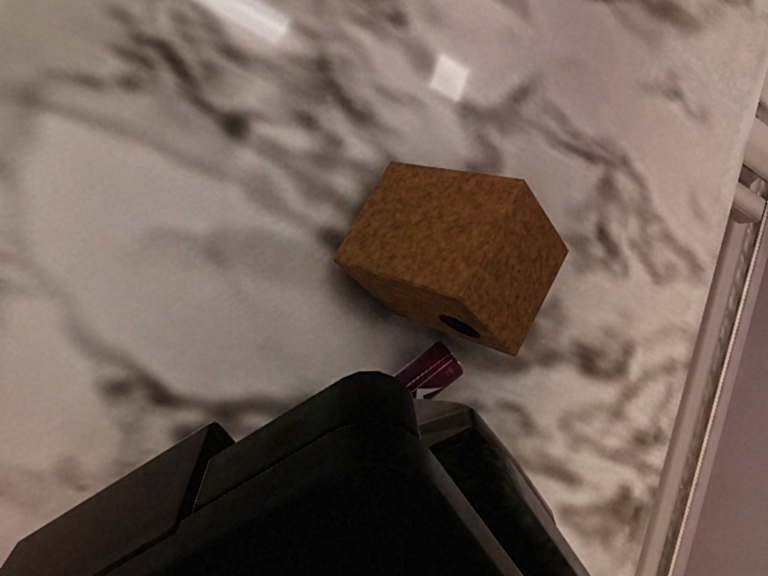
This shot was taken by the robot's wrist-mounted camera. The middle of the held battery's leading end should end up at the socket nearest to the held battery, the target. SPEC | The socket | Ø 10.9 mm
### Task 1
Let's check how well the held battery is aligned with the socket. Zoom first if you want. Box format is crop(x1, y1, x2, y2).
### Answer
crop(350, 270, 520, 440)
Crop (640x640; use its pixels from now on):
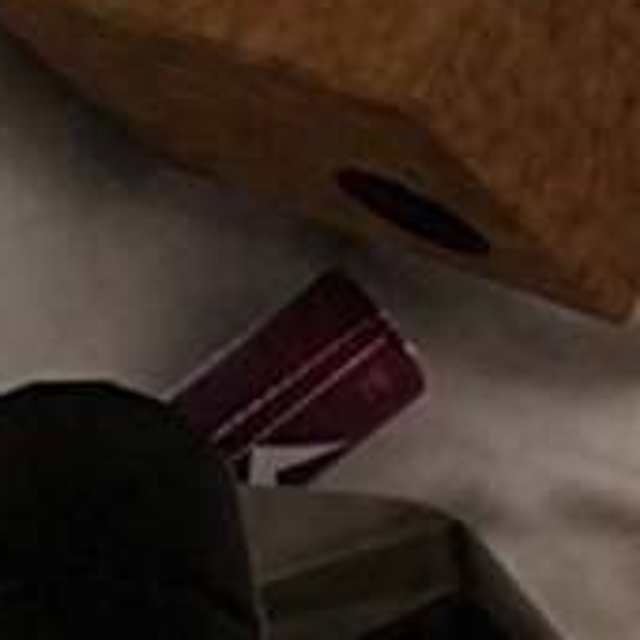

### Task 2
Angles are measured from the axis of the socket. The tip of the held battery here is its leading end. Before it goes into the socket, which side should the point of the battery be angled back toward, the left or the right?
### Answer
It should be angled back toward the left.

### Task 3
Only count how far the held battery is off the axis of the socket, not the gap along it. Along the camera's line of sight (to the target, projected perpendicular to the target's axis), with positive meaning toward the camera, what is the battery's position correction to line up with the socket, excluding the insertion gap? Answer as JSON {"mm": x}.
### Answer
{"mm": 8.6}

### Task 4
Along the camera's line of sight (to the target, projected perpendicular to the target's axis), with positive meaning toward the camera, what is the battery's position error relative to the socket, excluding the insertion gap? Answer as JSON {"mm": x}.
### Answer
{"mm": -8.6}
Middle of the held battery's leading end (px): (384, 324)
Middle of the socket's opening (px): (412, 213)
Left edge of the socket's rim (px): (334, 172)
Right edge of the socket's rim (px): (491, 254)
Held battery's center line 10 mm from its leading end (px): (264, 420)
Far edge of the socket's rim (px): (404, 229)
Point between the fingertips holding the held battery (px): (60, 557)
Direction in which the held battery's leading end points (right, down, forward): [0.79, -0.60, 0.14]
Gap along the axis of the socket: 5.5 mm
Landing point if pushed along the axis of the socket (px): (423, 251)
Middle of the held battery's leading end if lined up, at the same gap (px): (371, 290)
